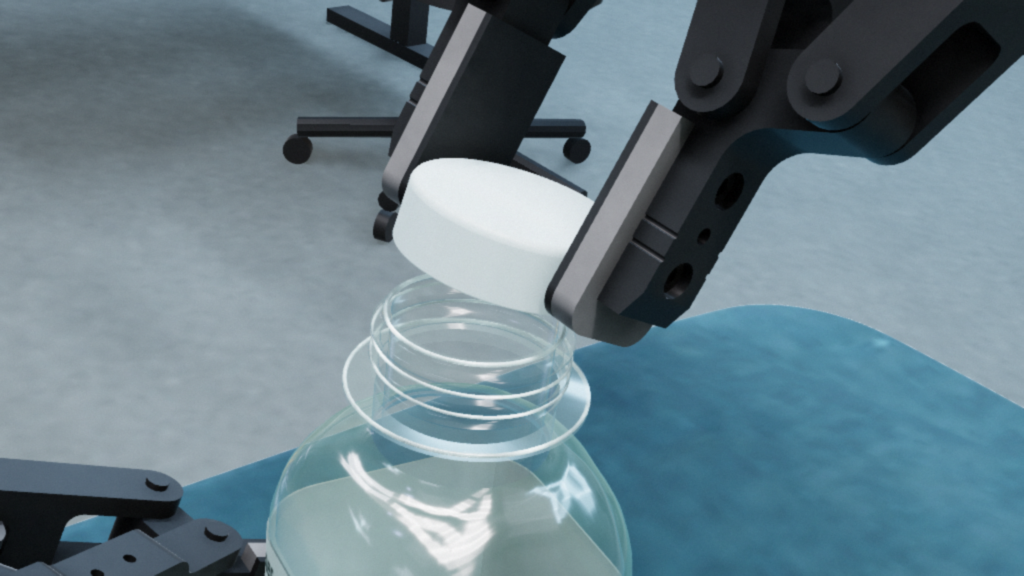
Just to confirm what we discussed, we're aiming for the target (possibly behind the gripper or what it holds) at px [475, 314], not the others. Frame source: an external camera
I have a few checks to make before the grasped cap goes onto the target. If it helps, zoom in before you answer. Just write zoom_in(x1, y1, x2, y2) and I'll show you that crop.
zoom_in(330, 100, 740, 510)
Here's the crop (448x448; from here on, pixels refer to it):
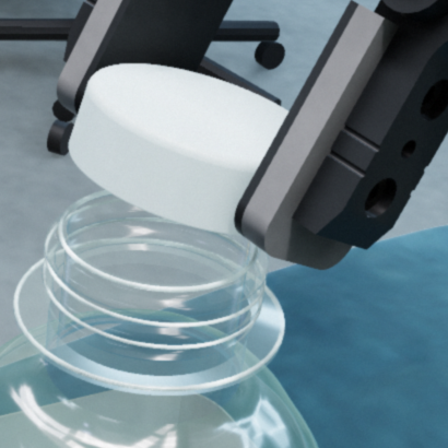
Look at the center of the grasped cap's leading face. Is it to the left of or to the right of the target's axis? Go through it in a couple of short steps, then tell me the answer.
Leading end at (187, 177), target at (159, 234)
Gap along the axis ≈ 7.8 mm
Pushed straight on, it lands at (181, 220)
Its miss has a component of 20.7 px right
Scale that way ≈ 6.27 px/mm
Offset = 20.7 / 6.27 = 3.3 mm
Final answer: Right
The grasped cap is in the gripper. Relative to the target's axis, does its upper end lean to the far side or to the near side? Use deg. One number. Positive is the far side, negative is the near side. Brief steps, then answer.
If it were straight, the grasped cap would be seen about 63° from end-on
It's seen about 70° from end-on
Its upper end leans 70 - 63 = 7° to the far side, so its leading end points to the near side
Final answer: 7
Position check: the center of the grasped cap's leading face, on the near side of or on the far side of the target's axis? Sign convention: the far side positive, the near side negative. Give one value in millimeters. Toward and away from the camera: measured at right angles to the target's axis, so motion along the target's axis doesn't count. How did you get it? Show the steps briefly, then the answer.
Leading end at (187, 177), target at (159, 234)
Gap along the axis ≈ 7.8 mm
Pushed straight on, it lands at (181, 220)
Its miss has a component of 16.6 px to the far side
Scale that way ≈ 3.07 px/mm
Offset = 16.6 / 3.07 = 5.4 mm
Final answer: 5.4
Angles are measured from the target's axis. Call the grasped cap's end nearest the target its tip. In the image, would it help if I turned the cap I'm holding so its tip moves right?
Yes
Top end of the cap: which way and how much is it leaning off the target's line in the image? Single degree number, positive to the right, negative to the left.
10°
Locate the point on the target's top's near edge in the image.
(151, 288)
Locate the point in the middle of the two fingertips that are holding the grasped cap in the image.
(205, 150)
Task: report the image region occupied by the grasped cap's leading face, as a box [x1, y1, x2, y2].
[67, 124, 303, 237]
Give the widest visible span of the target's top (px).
205
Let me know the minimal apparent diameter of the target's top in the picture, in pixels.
101
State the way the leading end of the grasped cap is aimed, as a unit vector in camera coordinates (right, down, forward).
[-0.30, 0.88, 0.36]
